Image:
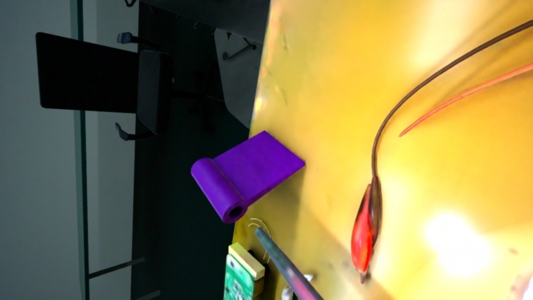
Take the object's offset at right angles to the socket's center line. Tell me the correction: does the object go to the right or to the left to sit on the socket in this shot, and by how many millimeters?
To the left, 4.4 millimeters
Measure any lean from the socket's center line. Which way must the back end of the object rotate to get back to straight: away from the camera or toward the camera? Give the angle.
Toward the camera, 6.9°
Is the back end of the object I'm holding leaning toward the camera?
No.
